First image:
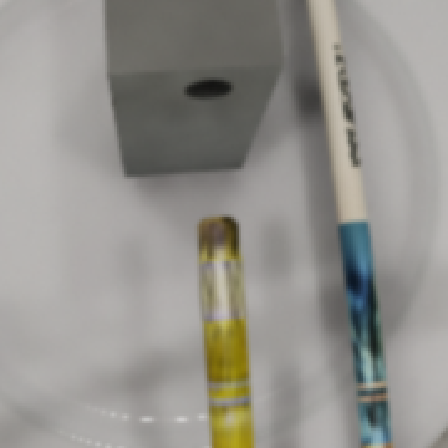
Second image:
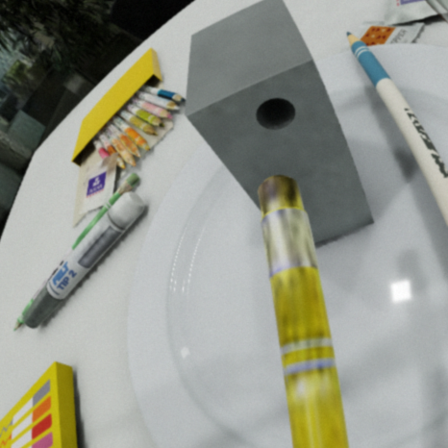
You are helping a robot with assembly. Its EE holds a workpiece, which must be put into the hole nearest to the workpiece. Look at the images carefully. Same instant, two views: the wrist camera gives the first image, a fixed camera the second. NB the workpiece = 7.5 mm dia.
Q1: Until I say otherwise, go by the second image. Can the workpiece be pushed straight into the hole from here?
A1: No. Tilt the workpiece's tail end 7° toward the viewer, pivoting on its leading end. Move the workpiece 2.5 mm to the right and 4.8 mm away from the viewer. Then push it straight in.
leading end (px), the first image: [217, 218]
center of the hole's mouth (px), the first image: [208, 89]
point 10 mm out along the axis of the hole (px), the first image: [213, 140]
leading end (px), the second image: [277, 184]
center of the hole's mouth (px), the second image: [275, 114]
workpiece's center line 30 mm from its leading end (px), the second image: [309, 366]
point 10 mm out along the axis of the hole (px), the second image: [282, 143]
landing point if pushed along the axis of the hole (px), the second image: [261, 99]
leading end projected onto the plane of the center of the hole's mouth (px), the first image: [203, 78]
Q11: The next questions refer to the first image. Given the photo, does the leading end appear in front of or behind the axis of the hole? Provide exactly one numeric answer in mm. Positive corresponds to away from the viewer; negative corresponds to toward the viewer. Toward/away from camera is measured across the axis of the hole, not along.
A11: -5.4
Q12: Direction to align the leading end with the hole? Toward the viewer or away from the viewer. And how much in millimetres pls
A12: away, 5.4 mm
